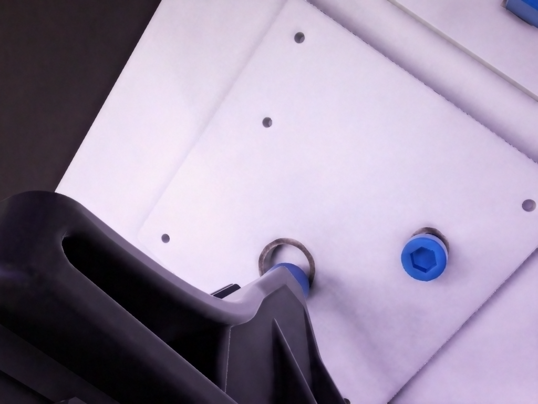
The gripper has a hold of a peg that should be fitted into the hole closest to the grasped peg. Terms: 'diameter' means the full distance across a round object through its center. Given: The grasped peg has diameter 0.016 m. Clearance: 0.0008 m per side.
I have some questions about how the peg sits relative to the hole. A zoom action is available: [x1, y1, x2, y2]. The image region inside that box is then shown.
[230, 210, 360, 340]
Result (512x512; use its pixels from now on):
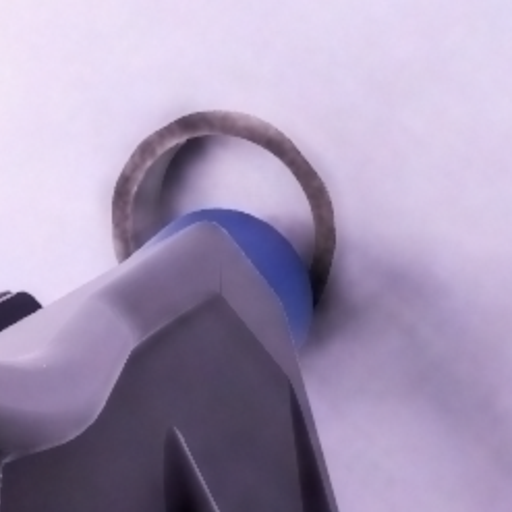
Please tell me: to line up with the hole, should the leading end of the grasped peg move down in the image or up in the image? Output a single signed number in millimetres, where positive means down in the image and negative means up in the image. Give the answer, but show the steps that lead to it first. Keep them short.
Leading end at [225, 294], hole at [220, 230]
Gap along the axis ≈ 2.9 mm
Pushed straight in, it lands at [236, 286]
Its miss has a component of 54.4 px down in the image
Scale that way ≈ 10.82 px/mm
Offset = 54.4 / 10.82 = 5.0 mm
Answer: -5.0
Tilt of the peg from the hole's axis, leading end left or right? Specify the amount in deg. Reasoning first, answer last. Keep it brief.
Leading end at [225, 294]
10 mm back along its center line: [194, 327]
If it were straight, that would be at [187, 324]
The difference has a component of 6.6 px right
At about 11.23 px/mm, that's 6.6 / 11.23 = 0.6 mm
Its tail end leans asin(0.6 / 10) = 3° that way, so its leading end points left
Answer: Left, 3°
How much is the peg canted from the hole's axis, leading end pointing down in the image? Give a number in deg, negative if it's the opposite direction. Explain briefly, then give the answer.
Leading end at [225, 294]
10 mm back along its center line: [194, 327]
If it were straight, that would be at [187, 324]
The difference has a component of 2.5 px down in the image
At about 11.55 px/mm, that's 2.5 / 11.55 = 0.2 mm
Its tail end leans asin(0.2 / 10) = 1° that way, so its leading end points up in the image
Answer: -1
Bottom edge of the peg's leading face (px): [226, 381]
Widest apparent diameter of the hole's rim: 197 px
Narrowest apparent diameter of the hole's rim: 179 px
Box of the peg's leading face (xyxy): [140, 207, 313, 381]
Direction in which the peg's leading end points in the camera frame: [0.30, -0.12, 0.95]
